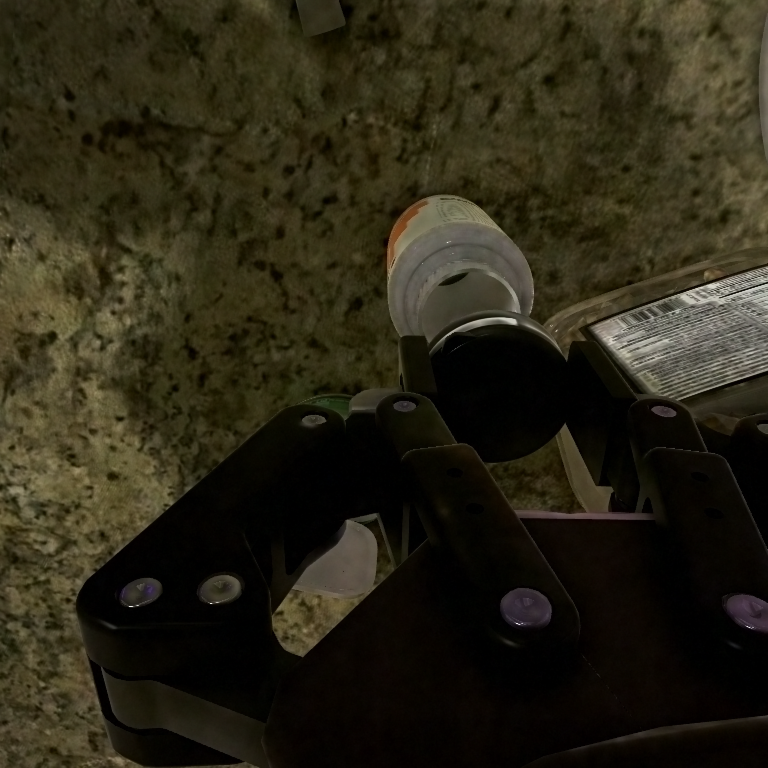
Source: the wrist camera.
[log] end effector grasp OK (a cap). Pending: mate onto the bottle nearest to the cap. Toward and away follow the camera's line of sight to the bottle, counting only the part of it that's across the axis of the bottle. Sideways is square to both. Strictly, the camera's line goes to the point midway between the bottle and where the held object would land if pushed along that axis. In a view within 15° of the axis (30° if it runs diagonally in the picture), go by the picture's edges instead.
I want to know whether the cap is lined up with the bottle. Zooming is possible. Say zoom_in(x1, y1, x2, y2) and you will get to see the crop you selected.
zoom_in(320, 230, 640, 550)
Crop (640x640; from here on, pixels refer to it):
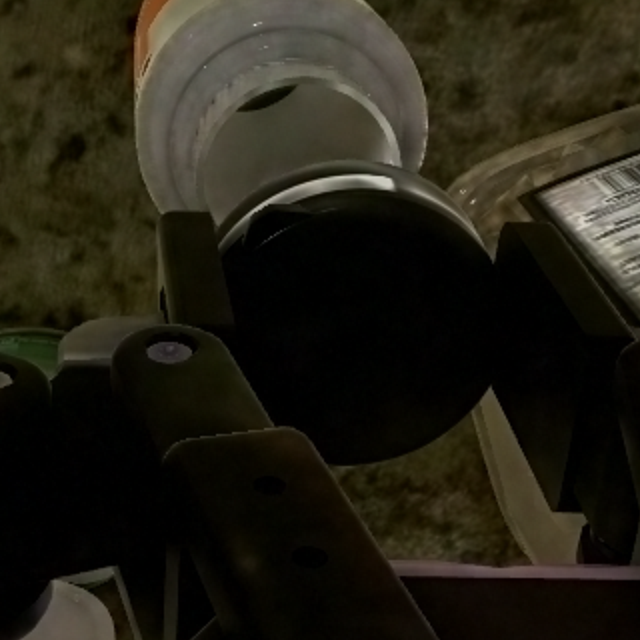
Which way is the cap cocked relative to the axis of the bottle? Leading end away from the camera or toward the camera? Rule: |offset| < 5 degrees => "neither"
neither
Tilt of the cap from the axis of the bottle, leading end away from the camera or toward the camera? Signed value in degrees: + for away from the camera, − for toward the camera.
-4
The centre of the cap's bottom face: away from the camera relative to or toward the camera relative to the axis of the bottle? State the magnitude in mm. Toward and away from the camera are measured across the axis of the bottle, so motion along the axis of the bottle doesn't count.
away, 9.2 mm
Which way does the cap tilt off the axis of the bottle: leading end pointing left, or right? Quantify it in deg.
right, 3 degrees
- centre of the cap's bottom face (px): (339, 293)
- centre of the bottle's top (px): (298, 177)
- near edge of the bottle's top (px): (261, 84)
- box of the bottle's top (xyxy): [195, 76, 401, 273]
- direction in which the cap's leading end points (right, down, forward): [0.02, -0.47, 0.88]
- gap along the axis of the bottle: 25.1 mm
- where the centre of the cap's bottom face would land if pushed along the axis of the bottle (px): (315, 230)
